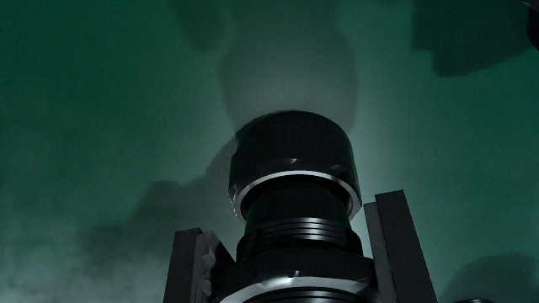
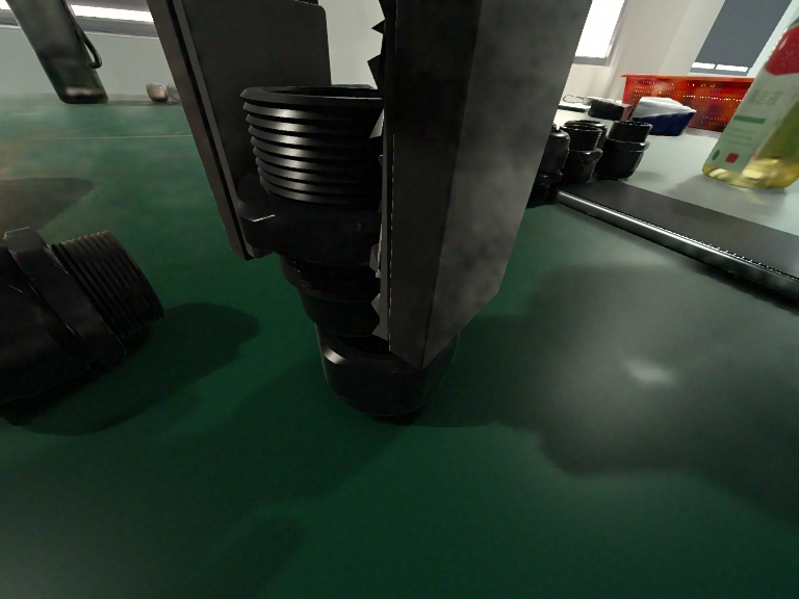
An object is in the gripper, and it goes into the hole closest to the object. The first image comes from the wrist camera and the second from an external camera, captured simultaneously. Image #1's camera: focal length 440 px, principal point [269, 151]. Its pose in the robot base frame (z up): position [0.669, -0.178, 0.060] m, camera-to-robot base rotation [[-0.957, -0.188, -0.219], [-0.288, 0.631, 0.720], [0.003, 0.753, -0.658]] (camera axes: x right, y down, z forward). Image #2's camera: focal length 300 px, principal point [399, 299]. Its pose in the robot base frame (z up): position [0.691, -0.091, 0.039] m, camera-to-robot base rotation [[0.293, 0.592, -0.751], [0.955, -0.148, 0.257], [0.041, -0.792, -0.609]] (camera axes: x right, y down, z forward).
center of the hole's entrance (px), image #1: [296, 208]
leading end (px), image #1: [295, 203]
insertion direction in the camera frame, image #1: [0.00, -0.75, 0.66]
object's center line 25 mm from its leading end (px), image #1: [301, 288]
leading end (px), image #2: [360, 309]
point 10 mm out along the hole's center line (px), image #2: [387, 278]
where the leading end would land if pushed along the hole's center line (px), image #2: [360, 320]
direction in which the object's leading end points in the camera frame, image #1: [-0.01, -0.75, 0.66]
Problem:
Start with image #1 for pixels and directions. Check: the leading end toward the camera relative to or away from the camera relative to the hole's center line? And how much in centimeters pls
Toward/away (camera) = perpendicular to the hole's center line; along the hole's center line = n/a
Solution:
toward, 0.85 cm
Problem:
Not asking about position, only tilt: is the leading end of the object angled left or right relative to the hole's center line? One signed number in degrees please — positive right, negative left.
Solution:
-1
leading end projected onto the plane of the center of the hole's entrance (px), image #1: [295, 192]
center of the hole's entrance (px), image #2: [386, 308]
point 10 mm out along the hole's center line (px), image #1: [297, 238]
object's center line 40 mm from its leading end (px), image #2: [350, 130]
